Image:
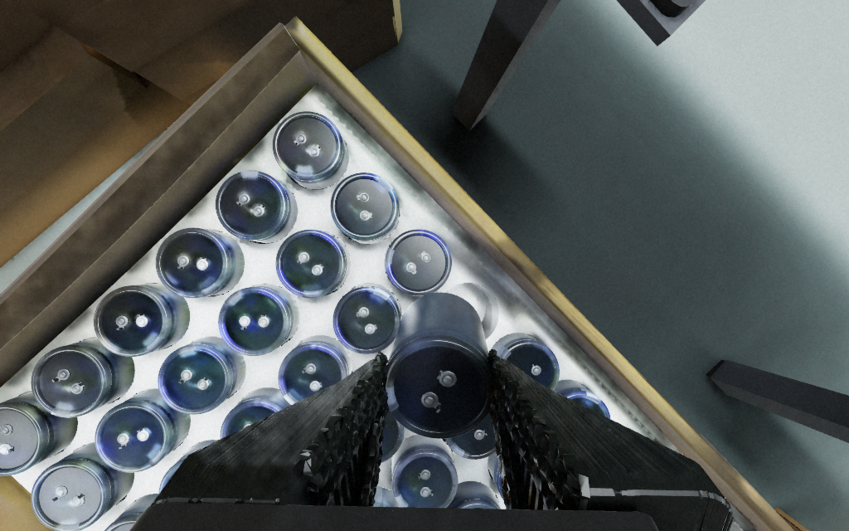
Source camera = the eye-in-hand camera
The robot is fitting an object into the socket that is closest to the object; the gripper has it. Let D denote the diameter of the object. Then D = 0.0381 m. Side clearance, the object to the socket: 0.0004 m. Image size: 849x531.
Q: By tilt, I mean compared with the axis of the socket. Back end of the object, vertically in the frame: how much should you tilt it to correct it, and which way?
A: 13°, up

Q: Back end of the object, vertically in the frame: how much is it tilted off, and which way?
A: 13°, down

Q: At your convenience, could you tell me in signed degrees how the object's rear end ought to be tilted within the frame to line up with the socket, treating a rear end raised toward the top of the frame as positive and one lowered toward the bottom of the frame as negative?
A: +13°

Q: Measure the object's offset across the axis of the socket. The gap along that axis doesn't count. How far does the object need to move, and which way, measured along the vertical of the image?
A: 1.0 mm toward the bottom

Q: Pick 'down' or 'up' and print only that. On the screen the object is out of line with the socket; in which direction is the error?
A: up

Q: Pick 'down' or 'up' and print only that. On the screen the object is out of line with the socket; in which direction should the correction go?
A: down

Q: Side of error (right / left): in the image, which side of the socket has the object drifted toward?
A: Left

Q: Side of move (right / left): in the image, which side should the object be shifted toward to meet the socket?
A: Right

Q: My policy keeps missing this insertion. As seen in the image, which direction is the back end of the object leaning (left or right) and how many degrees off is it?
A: Left, 8 degrees

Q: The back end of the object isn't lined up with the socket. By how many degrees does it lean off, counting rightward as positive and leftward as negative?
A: -8°
